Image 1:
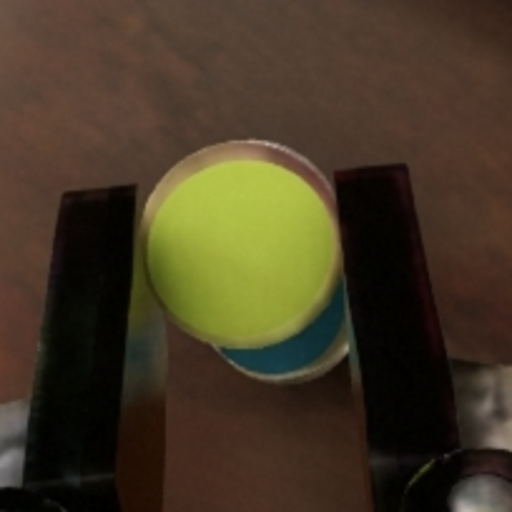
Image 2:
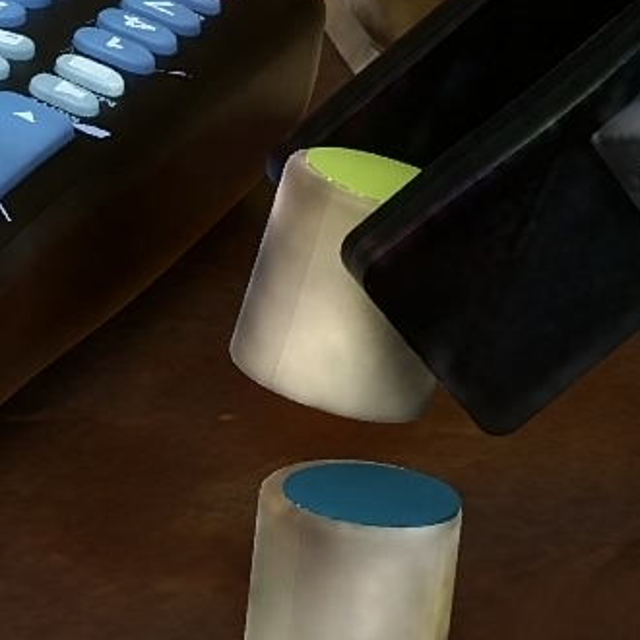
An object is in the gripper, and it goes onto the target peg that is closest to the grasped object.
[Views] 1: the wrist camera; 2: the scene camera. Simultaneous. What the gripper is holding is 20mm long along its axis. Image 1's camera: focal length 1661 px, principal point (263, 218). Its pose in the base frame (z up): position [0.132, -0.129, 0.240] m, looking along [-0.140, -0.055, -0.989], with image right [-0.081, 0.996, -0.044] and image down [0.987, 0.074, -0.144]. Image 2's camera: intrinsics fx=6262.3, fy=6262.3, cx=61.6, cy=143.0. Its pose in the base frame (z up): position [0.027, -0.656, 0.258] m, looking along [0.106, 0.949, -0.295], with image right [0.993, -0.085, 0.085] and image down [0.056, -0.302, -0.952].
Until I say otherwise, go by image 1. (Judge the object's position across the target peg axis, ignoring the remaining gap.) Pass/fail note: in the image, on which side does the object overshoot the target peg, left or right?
Left
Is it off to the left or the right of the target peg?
left
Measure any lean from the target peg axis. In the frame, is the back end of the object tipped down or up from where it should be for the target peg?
down
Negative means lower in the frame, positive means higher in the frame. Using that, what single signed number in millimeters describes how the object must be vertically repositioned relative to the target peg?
-4.7 mm
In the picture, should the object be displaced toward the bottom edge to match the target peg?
Yes
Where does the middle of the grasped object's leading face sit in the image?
(250, 232)
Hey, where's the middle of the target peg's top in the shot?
(278, 290)
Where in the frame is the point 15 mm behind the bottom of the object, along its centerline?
(243, 243)
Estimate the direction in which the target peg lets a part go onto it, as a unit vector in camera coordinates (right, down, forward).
[0.04, 0.14, 0.99]
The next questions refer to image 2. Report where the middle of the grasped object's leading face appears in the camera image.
(327, 385)
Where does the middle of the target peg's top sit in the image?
(361, 489)
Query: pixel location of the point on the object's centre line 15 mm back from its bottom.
(376, 227)
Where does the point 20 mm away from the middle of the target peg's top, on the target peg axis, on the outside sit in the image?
(384, 278)
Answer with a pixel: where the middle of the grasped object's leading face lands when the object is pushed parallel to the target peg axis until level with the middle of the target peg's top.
(315, 498)
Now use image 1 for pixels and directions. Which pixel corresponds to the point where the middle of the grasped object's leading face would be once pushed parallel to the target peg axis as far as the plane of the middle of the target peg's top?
(256, 246)
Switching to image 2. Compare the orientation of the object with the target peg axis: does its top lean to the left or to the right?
Right
